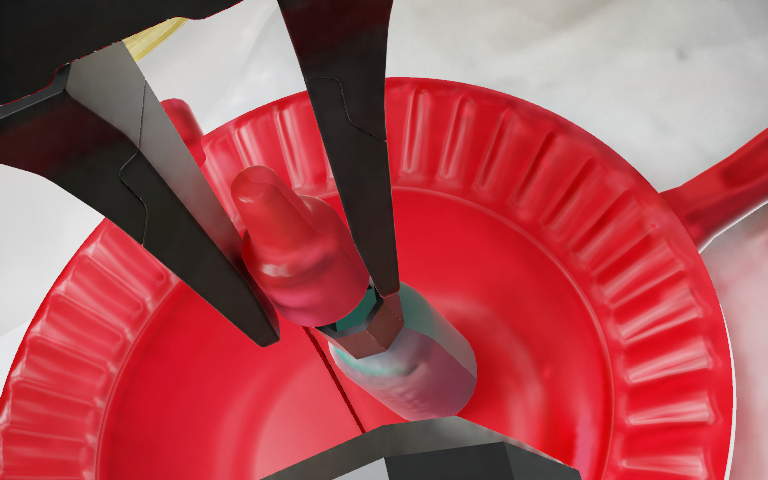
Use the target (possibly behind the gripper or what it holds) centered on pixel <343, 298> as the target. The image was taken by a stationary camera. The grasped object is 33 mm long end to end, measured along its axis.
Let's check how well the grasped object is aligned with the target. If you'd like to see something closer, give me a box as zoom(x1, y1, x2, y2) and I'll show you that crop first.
zoom(210, 120, 480, 390)
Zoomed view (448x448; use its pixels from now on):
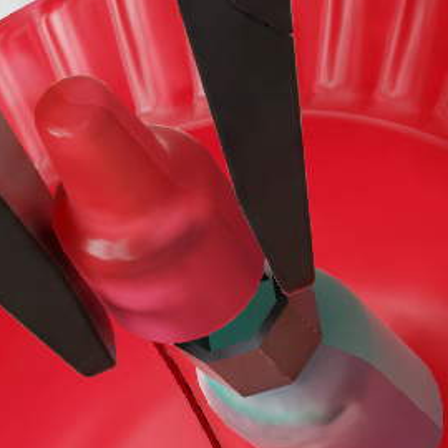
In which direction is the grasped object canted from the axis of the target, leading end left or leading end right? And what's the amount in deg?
left, 1°
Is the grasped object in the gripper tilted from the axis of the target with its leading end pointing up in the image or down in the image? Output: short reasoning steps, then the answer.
Leading end at (184, 270)
30 mm back along its center line: (91, 119)
If it were straight, that would be at (82, 173)
The difference has a component of 56.5 px up in the image
At about 8.43 px/mm, that's 56.5 / 8.43 = 6.7 mm
Its back end leans asin(6.7 / 30) = 13° that way, so its leading end points down in the image
=> down
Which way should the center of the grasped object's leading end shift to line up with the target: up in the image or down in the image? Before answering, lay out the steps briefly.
Leading end at (184, 270), target at (221, 296)
Gap along the axis ≈ 5.2 mm
Pushed straight on, it lands at (200, 285)
Its miss has a component of 13.6 px up in the image
Scale that way ≈ 7.8 px/mm
Offset = 13.6 / 7.8 = 1.7 mm
=> down
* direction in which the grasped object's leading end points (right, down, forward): [0.31, 0.57, 0.76]
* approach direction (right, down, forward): [0.33, 0.38, 0.87]
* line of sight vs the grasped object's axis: 40°
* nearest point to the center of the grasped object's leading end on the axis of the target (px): (205, 282)
